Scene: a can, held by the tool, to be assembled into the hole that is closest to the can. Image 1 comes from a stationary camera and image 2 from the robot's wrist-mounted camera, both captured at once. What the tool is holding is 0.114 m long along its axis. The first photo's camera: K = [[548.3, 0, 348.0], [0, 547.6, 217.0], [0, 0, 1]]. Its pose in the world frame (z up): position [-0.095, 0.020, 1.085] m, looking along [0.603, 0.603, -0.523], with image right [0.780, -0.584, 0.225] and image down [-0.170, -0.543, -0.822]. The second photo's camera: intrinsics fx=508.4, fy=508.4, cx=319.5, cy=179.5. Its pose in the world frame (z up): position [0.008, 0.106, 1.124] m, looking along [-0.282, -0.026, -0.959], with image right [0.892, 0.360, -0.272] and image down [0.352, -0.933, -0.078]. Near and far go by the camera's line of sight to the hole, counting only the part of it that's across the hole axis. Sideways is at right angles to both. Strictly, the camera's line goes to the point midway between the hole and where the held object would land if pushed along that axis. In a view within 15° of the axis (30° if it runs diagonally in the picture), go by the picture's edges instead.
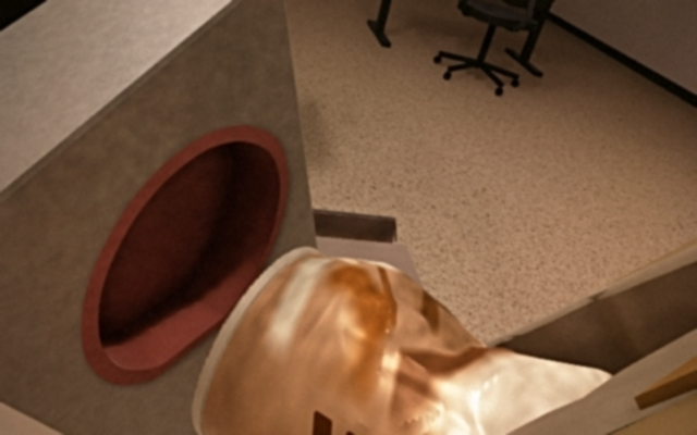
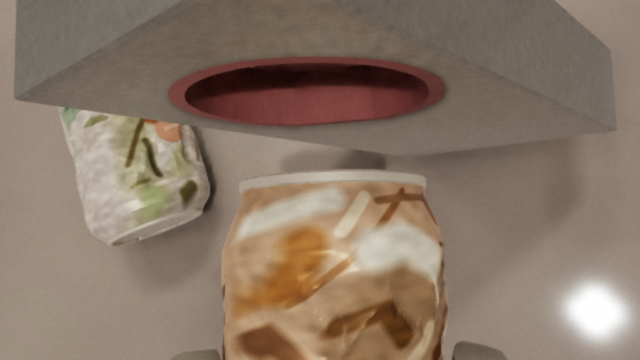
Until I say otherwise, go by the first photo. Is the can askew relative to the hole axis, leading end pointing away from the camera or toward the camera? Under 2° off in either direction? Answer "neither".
neither
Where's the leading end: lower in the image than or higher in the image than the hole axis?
lower
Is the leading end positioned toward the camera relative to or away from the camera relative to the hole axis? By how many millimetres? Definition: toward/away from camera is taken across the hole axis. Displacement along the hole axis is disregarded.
13.5 mm away
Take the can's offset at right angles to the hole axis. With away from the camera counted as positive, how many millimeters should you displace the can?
-13.5 mm
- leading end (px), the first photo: [263, 339]
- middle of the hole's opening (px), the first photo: [204, 257]
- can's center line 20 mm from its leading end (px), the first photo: [327, 377]
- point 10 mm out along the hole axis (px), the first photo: [234, 275]
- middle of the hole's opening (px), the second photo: [308, 100]
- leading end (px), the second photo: [332, 181]
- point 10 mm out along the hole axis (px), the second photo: [309, 137]
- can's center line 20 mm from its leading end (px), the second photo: [334, 249]
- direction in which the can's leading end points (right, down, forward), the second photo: [-0.03, -0.99, 0.11]
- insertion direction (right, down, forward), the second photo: [-0.03, -1.00, 0.09]
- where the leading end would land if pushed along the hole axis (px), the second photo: [330, 112]
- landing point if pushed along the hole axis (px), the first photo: [203, 301]
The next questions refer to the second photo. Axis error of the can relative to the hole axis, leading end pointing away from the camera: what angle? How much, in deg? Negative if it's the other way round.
1
